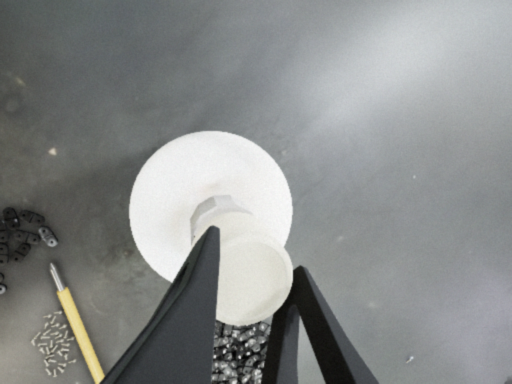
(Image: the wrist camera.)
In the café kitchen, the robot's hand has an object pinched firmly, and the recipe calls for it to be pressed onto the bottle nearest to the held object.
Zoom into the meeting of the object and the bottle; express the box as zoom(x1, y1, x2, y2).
zoom(150, 190, 290, 330)
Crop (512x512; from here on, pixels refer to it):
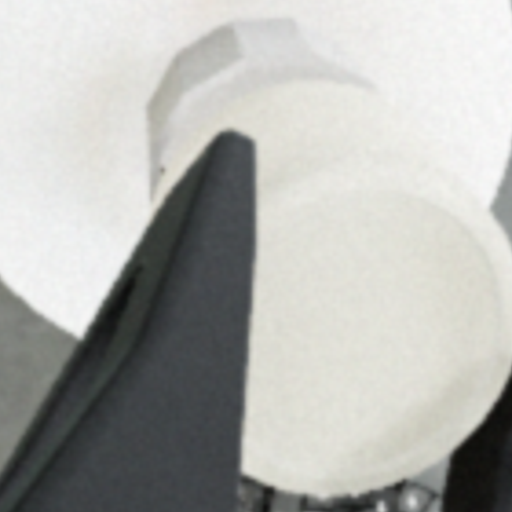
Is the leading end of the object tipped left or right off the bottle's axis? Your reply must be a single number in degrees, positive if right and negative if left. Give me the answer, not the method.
-1
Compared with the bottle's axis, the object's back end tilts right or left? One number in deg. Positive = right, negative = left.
1
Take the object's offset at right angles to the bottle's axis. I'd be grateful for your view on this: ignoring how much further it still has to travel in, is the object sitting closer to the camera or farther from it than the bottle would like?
farther
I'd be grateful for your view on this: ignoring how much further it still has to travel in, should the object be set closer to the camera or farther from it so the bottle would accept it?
closer
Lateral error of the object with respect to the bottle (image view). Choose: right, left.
Right
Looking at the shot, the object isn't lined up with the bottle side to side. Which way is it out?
Right
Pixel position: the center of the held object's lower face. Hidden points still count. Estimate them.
(310, 237)
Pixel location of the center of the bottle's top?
(281, 179)
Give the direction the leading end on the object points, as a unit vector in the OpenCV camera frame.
[-0.25, -0.18, 0.95]
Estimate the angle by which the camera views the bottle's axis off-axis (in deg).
22°
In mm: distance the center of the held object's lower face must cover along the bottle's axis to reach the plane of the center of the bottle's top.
2.2 mm
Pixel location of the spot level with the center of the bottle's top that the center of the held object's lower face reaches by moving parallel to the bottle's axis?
(307, 230)
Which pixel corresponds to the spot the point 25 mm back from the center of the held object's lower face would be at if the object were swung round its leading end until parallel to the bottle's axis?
(350, 339)
